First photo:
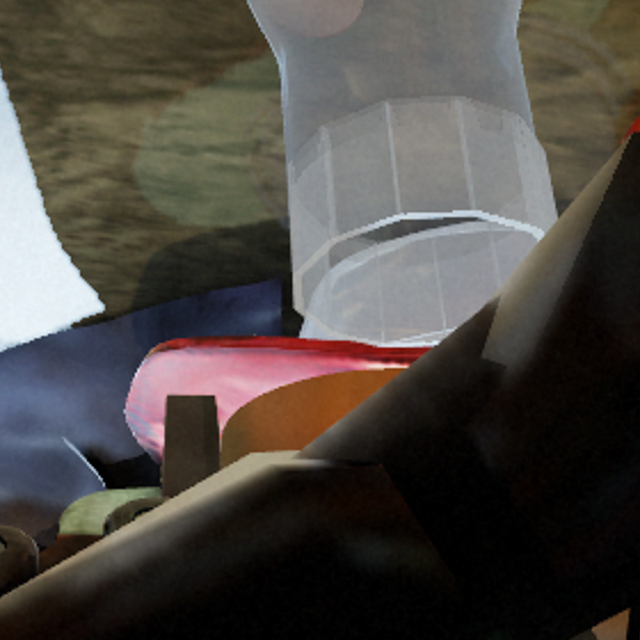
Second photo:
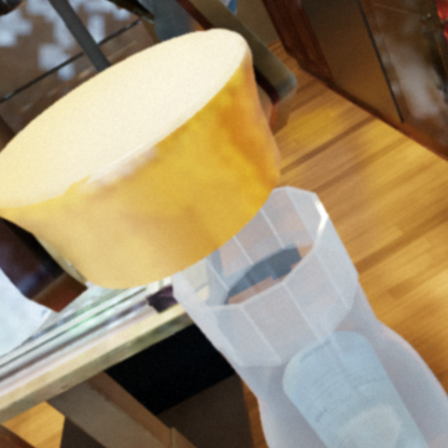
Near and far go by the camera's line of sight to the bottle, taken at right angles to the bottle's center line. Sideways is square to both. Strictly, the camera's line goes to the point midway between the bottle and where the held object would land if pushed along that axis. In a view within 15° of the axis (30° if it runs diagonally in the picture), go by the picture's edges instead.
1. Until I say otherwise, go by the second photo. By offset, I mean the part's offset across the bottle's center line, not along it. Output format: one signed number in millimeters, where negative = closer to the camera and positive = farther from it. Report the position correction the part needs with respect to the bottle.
8.0
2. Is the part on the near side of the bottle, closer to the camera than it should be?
Yes
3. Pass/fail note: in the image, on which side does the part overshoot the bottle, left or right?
Left
